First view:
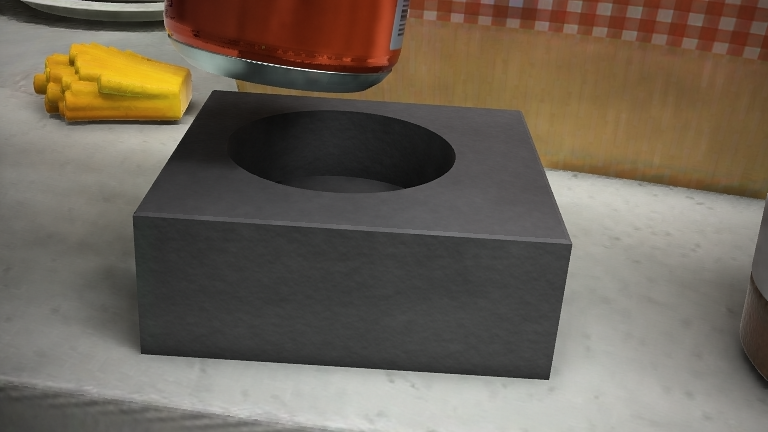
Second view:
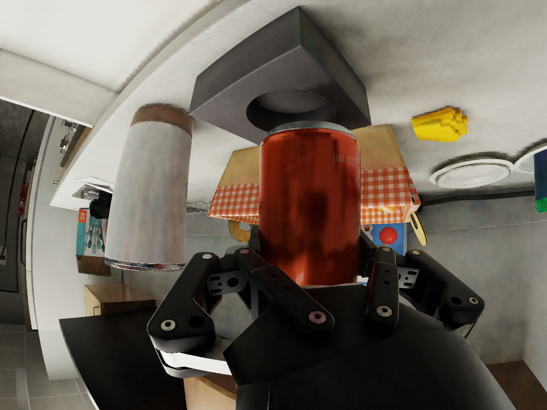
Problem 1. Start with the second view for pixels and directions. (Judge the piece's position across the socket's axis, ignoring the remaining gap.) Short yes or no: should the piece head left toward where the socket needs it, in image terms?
Yes

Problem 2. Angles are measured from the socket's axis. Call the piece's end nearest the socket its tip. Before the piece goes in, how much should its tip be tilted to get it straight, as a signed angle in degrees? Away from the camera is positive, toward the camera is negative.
+10°

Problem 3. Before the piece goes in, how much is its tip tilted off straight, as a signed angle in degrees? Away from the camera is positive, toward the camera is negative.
-10°

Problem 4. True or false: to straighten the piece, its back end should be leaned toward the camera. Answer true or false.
true

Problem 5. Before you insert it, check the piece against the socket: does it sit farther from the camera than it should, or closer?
Closer

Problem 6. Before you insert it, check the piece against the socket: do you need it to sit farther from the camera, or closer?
Farther
